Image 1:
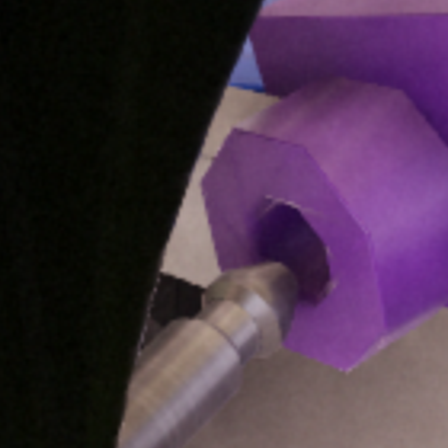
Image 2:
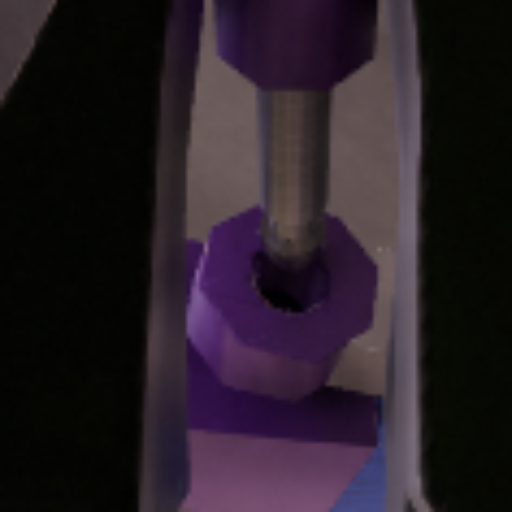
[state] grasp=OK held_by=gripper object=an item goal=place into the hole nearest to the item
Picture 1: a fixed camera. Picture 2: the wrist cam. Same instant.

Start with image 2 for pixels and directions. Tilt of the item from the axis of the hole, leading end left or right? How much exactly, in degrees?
right, 13°
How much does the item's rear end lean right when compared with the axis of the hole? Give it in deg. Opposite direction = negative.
-13
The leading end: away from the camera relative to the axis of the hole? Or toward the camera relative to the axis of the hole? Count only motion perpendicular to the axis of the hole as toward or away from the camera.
away
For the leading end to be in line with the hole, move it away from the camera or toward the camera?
toward
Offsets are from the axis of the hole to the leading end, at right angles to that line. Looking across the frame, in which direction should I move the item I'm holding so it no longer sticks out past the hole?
To the right.
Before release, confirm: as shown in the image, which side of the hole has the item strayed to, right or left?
Left
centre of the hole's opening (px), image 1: (288, 251)
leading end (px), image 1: (280, 279)
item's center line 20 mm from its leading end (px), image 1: (145, 416)
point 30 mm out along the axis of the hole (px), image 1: (20, 422)
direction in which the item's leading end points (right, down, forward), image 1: [0.60, -0.60, 0.53]
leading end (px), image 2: (292, 258)
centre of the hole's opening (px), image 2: (291, 279)
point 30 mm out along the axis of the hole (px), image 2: (352, 137)
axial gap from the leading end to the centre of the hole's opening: 2.0 mm
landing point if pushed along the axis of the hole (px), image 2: (289, 266)
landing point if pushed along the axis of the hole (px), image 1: (296, 269)
